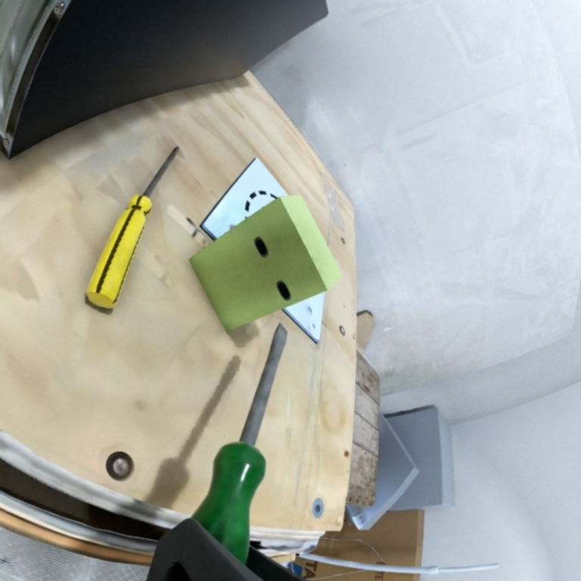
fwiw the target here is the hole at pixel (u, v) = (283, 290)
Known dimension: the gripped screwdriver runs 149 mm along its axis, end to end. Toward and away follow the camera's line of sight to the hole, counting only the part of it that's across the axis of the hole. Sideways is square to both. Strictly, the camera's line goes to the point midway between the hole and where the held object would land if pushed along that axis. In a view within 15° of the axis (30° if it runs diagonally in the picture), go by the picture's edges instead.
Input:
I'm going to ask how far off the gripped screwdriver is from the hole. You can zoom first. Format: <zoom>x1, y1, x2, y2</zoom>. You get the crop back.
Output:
<zoom>200, 270, 320, 390</zoom>
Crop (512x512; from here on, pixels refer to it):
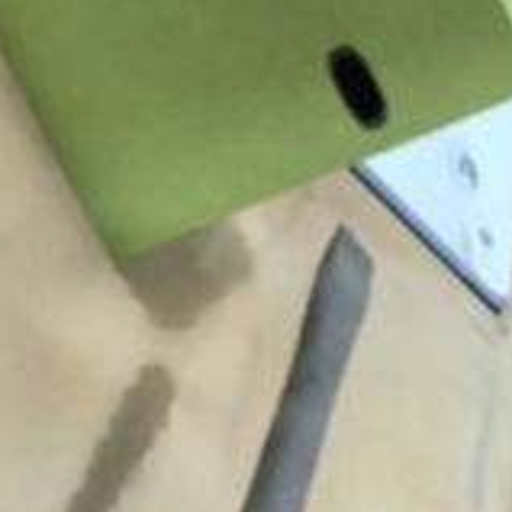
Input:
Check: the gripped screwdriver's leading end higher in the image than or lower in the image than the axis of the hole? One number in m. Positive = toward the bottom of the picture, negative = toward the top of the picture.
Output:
0.0152
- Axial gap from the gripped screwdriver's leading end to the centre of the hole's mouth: 0.0023 m
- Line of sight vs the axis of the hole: 32°
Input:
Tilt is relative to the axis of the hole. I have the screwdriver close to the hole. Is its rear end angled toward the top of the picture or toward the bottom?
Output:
Bottom
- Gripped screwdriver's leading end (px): [356, 244]
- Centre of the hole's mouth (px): [358, 87]
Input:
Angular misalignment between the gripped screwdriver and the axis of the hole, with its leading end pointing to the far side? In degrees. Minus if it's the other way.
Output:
5
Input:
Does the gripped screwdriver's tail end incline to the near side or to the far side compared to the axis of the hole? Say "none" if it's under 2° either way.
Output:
Near side
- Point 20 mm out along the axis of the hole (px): [280, 143]
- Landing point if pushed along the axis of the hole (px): [363, 237]
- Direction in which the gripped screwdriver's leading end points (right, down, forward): [0.16, -0.47, 0.87]
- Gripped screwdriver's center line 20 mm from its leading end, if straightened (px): [282, 314]
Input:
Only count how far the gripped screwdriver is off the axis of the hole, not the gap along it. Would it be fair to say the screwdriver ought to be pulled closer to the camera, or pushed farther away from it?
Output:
pulled
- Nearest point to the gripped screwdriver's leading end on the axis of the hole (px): [350, 93]
